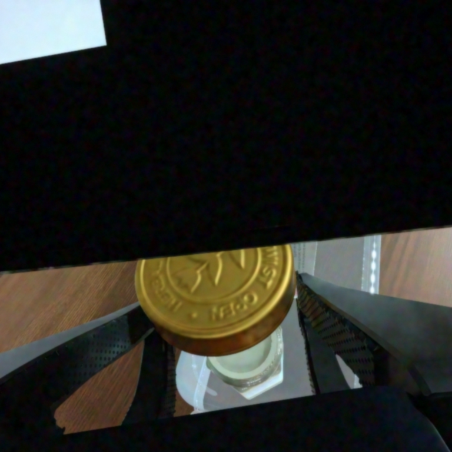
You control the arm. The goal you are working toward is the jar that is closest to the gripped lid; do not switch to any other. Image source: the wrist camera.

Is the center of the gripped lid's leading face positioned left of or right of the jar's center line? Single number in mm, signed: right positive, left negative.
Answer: 5.7
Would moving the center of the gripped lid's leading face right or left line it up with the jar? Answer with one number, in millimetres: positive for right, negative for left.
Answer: -5.7
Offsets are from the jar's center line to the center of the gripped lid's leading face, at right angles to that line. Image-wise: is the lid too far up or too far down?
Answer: Too far down
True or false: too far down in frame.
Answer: True
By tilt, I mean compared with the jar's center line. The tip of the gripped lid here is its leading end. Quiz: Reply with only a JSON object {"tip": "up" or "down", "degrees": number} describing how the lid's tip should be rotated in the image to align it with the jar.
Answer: {"tip": "up", "degrees": 6.6}
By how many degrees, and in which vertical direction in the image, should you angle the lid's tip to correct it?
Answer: 6.6° up
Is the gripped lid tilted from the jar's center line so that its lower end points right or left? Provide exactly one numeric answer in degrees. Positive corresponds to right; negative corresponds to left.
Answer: -0.4
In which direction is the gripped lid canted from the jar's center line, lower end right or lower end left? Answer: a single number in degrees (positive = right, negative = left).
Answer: -0.4
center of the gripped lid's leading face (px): [218, 280]
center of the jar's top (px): [240, 339]
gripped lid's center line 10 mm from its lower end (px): [211, 259]
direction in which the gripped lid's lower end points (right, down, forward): [0.16, 0.63, 0.76]
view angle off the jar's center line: 15.9°
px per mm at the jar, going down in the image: 2.1
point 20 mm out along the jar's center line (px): [234, 328]
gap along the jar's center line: 85.1 mm
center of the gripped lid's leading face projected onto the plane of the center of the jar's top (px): [252, 351]
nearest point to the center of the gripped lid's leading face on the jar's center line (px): [199, 262]
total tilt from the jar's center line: 6.6°
